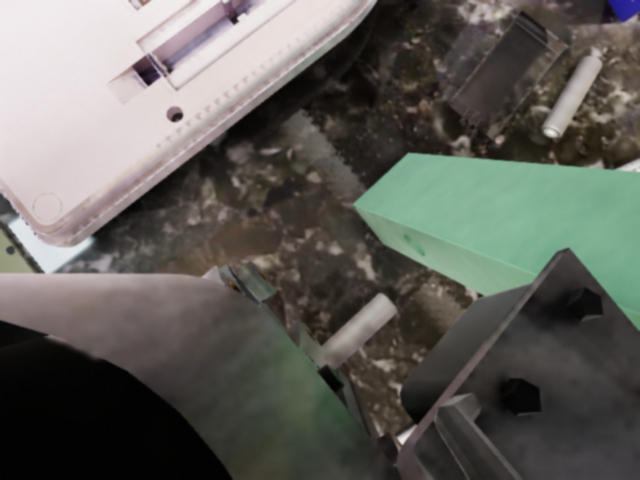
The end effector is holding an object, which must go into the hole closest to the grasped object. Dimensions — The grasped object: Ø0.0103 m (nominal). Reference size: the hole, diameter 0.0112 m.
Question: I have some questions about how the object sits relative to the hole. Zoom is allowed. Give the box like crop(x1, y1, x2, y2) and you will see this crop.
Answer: crop(310, 220, 510, 420)
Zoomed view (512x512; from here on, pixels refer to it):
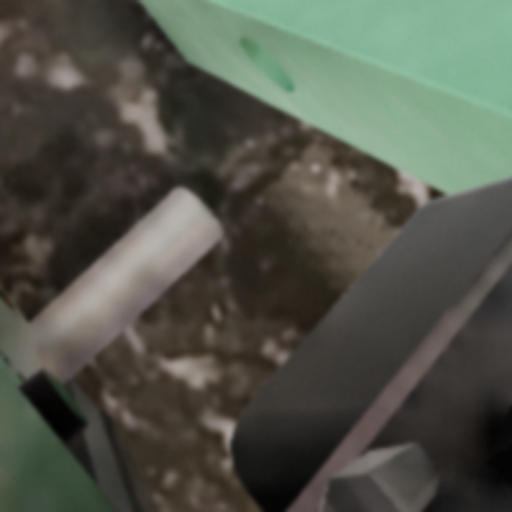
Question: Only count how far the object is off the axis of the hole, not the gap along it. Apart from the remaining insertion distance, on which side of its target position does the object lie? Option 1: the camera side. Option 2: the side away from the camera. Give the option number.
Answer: 2
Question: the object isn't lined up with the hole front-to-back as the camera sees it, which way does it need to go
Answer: forward, toward the camera
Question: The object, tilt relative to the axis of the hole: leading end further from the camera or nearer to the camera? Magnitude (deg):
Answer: Further, 2 degrees
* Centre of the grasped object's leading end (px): [203, 208]
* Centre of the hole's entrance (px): [266, 64]
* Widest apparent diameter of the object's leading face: 67 px
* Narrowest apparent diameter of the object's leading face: 9 px
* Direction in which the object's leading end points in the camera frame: [0.75, -0.66, 0.12]
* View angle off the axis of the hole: 77 degrees
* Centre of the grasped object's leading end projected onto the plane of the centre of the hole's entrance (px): [299, 116]
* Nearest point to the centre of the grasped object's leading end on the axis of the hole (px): [166, 160]
